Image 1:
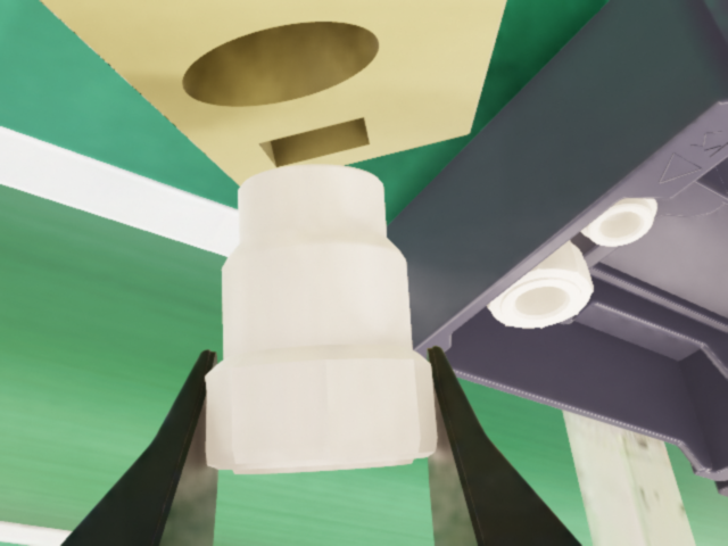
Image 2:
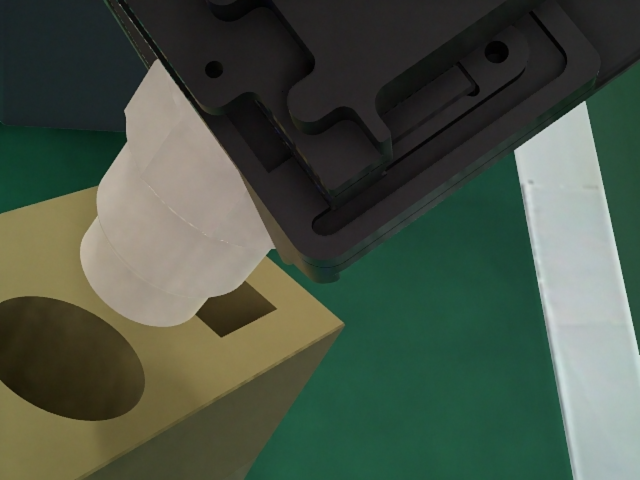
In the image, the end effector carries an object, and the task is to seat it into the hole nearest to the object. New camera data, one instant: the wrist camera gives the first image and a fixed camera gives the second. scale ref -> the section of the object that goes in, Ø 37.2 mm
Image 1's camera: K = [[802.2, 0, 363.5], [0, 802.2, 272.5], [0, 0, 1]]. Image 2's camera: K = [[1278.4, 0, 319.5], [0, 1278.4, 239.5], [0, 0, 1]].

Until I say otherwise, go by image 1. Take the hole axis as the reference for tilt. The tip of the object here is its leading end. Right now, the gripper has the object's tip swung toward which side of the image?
Right
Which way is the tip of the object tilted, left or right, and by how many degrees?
Right, 10 degrees
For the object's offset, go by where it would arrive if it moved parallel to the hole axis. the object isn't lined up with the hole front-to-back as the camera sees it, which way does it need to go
forward, toward the camera
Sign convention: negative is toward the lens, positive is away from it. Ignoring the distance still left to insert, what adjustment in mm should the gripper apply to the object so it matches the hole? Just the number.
-12.8
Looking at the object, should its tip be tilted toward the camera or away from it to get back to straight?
toward
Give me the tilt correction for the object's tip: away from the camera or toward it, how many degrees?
Toward the camera, 6°
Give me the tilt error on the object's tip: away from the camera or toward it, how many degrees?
Away from the camera, 6°
